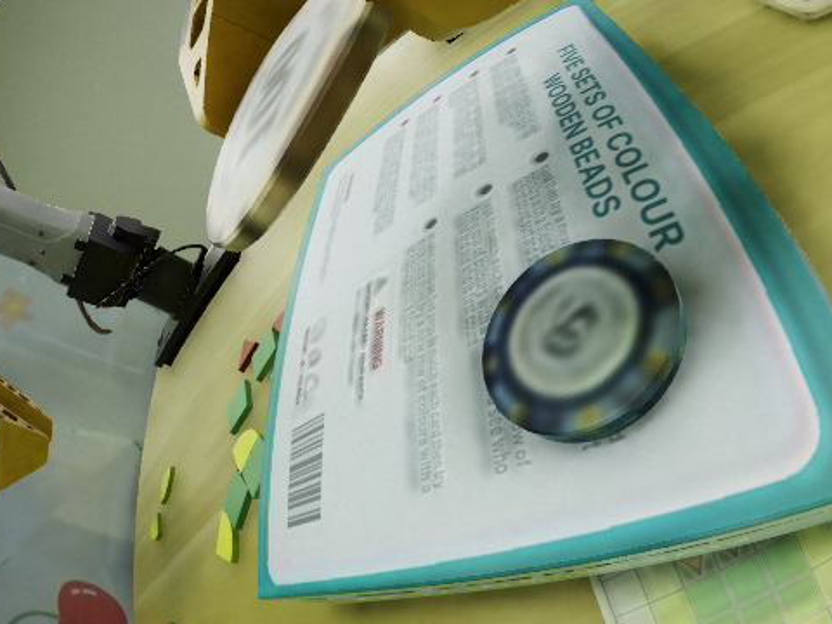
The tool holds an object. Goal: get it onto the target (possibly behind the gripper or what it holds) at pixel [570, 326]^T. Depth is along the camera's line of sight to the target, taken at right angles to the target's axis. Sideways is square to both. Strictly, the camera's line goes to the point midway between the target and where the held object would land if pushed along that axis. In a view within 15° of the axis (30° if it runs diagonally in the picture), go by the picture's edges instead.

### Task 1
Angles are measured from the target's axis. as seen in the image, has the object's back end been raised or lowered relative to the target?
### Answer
it's been lowered.
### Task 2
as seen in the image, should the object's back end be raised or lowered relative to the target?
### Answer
it should be raised.
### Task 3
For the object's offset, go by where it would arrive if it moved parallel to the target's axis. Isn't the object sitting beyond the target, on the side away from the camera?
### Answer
Yes
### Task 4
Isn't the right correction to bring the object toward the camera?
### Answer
Yes
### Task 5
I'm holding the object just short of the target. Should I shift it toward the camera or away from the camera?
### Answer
I should shift it toward the camera.
